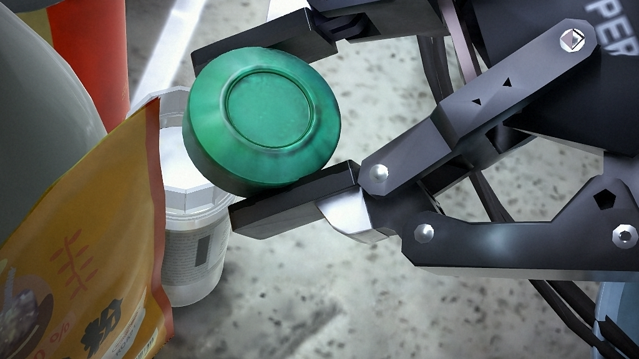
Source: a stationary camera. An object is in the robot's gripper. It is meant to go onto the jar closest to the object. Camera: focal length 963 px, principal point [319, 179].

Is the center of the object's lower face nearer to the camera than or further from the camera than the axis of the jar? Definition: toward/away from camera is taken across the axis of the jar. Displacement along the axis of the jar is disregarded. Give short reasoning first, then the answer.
Leading end at [253, 134], jar at [182, 137]
Gap along the axis ≈ 11.1 mm
Pushed straight on, it lands at [250, 152]
Its miss has a component of 7.0 px nearer to the camera
Scale that way ≈ 3.0 px/mm
Offset = 7.0 / 3.0 = 2.3 mm
Answer: Nearer
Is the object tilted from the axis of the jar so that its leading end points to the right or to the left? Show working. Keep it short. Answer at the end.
Leading end at [253, 134]
10 mm back along its center line: [261, 120]
If it were straight, that would be at [257, 117]
The difference has a component of 4.2 px to the right
At about 3.65 px/mm, that's 4.2 / 3.65 = 1.2 mm
Its back end leans asin(1.2 / 10) = 7° that way, so its leading end points to the left
Answer: Left
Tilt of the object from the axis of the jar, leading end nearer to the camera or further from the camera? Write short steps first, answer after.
Leading end at [253, 134]
10 mm back along its center line: [261, 120]
If it were straight, that would be at [257, 117]
The difference has a component of 2.3 px nearer to the camera
At about 3.16 px/mm, that's 2.3 / 3.16 = 0.7 mm
Its back end leans asin(0.7 / 10) = 4° that way, so its leading end points further from the camera
Answer: Further
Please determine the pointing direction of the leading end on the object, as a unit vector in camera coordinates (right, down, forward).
[-0.26, 0.36, 0.90]
